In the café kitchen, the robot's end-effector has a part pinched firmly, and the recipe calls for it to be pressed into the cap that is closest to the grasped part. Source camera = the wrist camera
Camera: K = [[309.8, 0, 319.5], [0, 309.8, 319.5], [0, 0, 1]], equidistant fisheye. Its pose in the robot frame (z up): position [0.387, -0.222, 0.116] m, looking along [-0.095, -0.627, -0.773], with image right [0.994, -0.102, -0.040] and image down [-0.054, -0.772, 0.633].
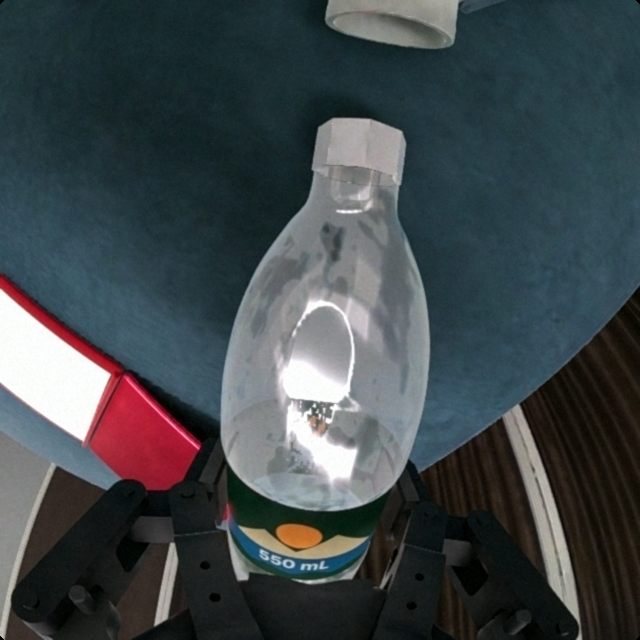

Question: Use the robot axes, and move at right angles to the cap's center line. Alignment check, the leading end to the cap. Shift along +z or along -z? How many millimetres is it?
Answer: +z, 12.1 mm
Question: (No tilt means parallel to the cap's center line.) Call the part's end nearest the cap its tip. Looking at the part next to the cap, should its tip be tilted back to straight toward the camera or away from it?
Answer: Its tip should be tilted back toward the camera.
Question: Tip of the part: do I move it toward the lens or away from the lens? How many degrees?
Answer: Toward the lens, 23°
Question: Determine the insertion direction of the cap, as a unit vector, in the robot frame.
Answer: [0.21, 0.98, -0.01]
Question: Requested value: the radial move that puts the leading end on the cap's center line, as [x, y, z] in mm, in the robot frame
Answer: [1.5, -0.2, 12.1]
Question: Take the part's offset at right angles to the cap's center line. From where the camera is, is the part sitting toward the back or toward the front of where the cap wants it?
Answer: back
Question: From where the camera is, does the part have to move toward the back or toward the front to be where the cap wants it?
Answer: front
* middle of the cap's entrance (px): (389, 31)
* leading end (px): (363, 134)
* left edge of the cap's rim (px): (333, 23)
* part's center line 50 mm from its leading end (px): (338, 295)
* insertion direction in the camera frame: [0.11, -0.77, -0.63]
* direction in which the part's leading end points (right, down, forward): [0.14, -0.95, -0.27]
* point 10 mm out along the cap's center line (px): (384, 64)
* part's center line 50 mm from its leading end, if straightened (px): (340, 274)
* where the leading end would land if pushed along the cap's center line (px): (377, 39)
